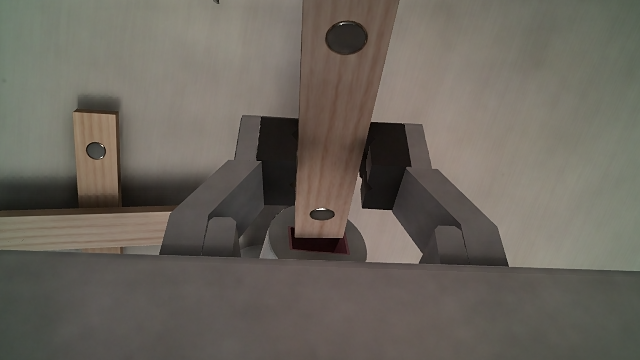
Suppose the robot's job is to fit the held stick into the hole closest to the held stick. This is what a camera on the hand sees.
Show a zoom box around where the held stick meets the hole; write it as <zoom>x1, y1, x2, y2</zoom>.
<zoom>220, 80, 460, 320</zoom>
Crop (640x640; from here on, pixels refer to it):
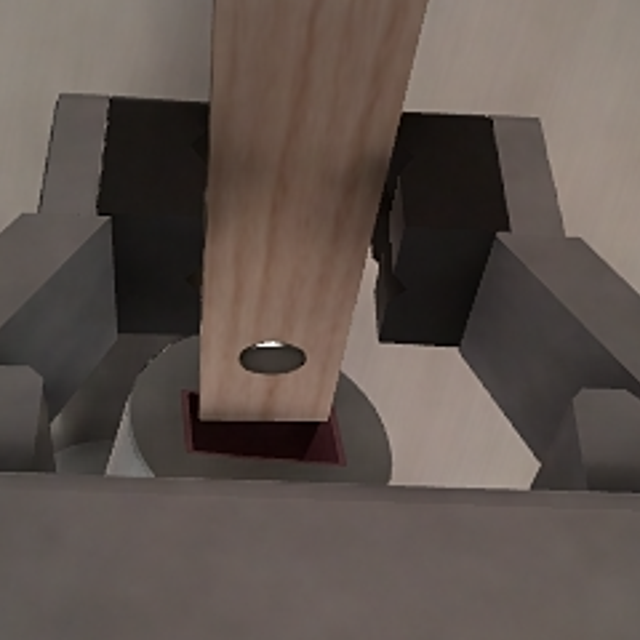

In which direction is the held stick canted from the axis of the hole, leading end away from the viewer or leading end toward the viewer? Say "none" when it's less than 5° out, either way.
away

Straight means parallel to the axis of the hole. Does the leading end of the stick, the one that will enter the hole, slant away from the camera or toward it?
away

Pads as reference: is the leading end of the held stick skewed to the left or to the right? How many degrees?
0°

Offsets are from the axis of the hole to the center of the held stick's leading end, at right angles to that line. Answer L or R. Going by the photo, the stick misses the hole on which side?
L

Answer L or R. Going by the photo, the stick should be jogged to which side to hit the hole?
R

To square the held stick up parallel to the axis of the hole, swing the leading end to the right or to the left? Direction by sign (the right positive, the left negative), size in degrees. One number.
-7

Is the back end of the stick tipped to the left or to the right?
left

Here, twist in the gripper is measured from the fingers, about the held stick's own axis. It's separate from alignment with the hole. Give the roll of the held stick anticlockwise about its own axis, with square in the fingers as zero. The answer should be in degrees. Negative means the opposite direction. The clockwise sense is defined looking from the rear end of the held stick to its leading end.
1

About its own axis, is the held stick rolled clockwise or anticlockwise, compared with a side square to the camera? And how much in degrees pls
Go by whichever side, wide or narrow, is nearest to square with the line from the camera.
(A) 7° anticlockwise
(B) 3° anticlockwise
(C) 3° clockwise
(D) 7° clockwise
A

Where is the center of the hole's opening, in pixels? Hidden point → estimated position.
(263, 428)

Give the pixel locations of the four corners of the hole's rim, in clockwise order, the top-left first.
(187, 392), (328, 406), (340, 464), (193, 451)

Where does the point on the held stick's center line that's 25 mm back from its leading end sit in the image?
(275, 301)

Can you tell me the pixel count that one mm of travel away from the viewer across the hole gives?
5.2

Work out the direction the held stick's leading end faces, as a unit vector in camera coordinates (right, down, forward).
[-0.06, 0.55, 0.83]

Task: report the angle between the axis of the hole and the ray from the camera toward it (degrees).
44

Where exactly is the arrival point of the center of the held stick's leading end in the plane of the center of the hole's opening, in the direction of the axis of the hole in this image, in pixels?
(251, 425)
